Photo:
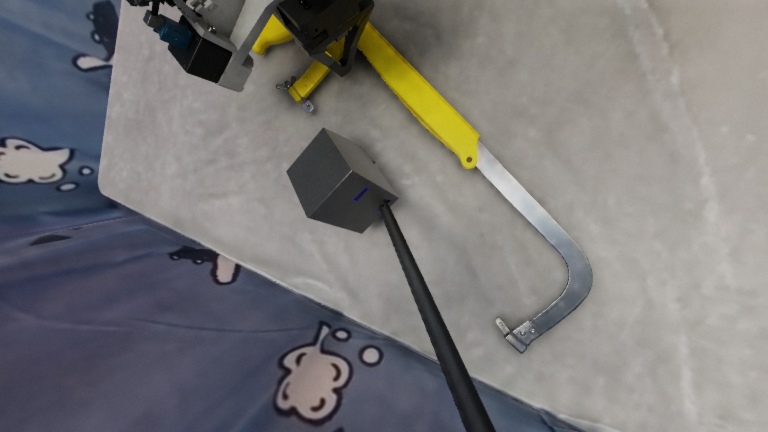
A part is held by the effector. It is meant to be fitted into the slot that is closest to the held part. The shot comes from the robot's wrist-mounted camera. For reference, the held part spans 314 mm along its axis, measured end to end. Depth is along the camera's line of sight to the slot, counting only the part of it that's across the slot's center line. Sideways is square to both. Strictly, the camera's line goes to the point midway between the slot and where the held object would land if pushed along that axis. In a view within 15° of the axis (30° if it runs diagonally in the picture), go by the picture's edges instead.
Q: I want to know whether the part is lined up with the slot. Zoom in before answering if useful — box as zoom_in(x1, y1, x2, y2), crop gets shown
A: zoom_in(320, 140, 420, 240)
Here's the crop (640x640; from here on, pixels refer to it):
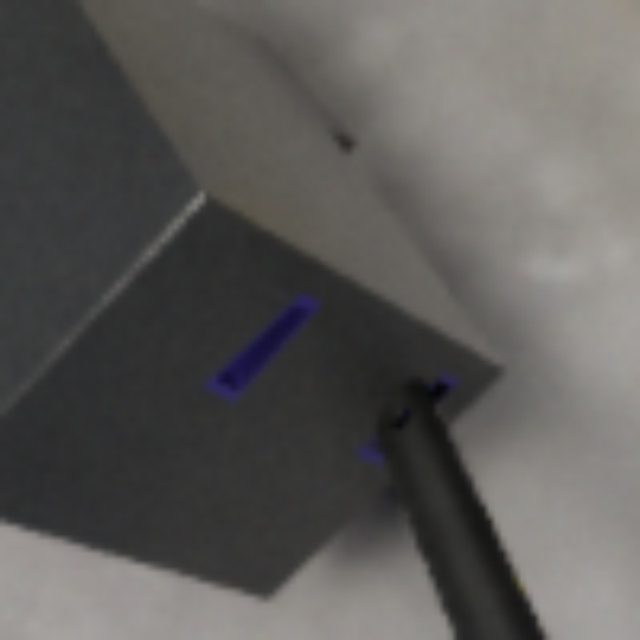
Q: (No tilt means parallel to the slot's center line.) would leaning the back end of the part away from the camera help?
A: yes
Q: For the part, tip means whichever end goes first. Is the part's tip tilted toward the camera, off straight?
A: No.
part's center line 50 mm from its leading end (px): [479, 593]
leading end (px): [394, 395]
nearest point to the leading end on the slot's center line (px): [415, 425]
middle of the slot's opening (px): [411, 419]
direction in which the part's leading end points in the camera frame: [-0.20, -0.49, 0.85]
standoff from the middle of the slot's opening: 1.2 mm
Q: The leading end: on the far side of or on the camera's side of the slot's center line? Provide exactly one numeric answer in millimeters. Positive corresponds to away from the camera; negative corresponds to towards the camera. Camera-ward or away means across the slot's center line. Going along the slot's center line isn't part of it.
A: -9.1
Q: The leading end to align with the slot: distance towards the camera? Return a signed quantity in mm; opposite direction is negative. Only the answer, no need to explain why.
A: -9.1
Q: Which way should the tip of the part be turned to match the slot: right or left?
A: Left
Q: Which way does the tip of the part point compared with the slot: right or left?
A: Right
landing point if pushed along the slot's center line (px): [390, 389]
